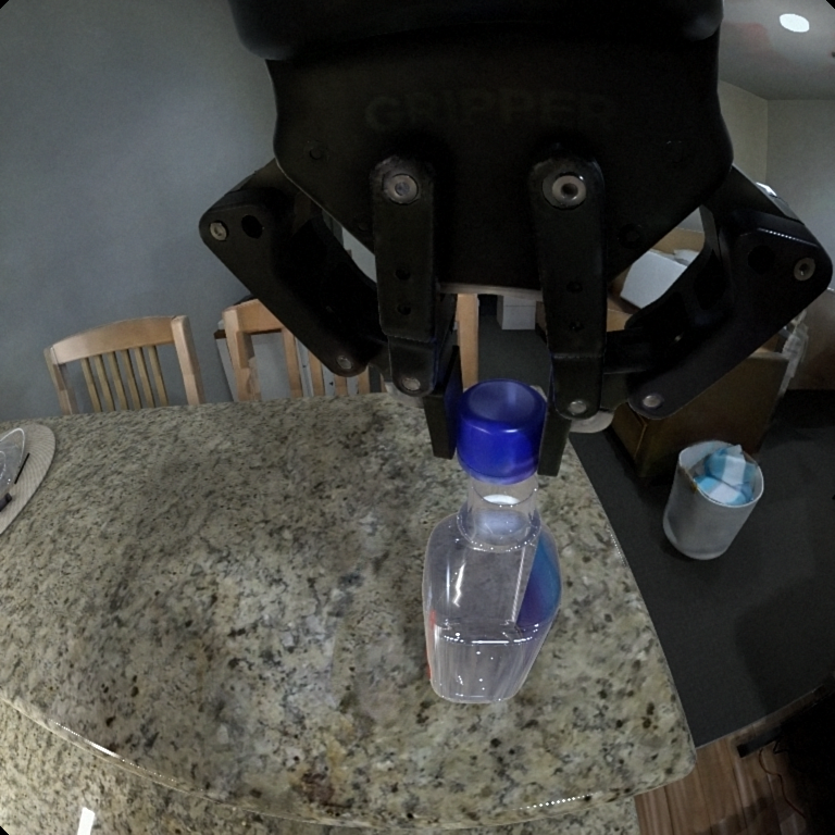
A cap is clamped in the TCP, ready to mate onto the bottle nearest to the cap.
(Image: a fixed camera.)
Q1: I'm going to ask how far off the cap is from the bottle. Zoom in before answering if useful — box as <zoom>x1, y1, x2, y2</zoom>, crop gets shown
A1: <zoom>400, 360, 560, 520</zoom>
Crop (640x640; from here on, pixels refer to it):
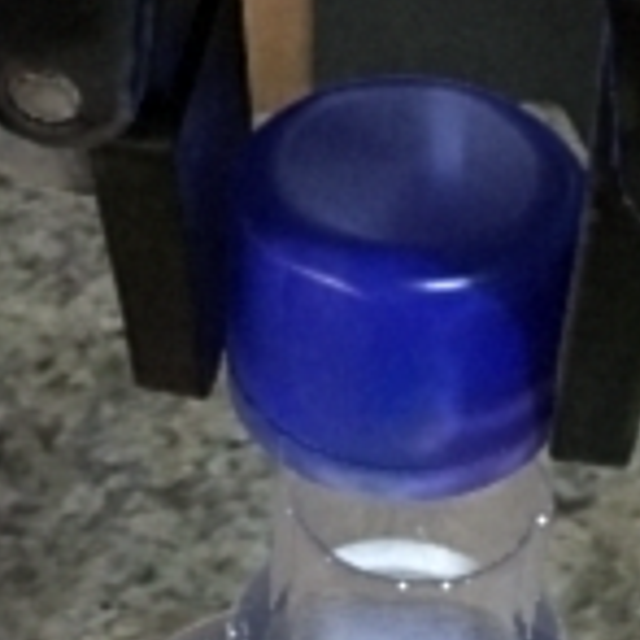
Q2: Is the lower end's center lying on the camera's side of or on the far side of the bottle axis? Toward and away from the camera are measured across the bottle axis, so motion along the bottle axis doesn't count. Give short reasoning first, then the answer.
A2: Lower end at [397, 375], bottle at [415, 492]
Gap along the axis ≈ 7.9 mm
Pushed straight on, it lands at [391, 441]
Its miss has a component of 47.7 px away from the camera
Scale that way ≈ 7.32 px/mm
Offset = 47.7 / 7.32 = 6.5 mm
=> Far side
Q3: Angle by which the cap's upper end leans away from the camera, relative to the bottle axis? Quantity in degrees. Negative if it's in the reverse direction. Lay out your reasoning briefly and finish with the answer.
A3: Lower end at [397, 375]
20 mm back along its center line: [411, 198]
If it were straight, that would be at [413, 184]
The difference has a component of 12.8 px towards the camera
At about 6.48 px/mm, that's 12.8 / 6.48 = 2.0 mm
Its upper end leans asin(2.0 / 20) = 6° that way, so its lower end points away from the camera
=> -6
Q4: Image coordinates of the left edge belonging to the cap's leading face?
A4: [228, 359]
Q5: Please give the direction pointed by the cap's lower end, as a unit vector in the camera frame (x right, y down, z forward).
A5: [0.08, 0.77, 0.63]
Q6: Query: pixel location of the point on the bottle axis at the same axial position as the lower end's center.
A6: [423, 424]
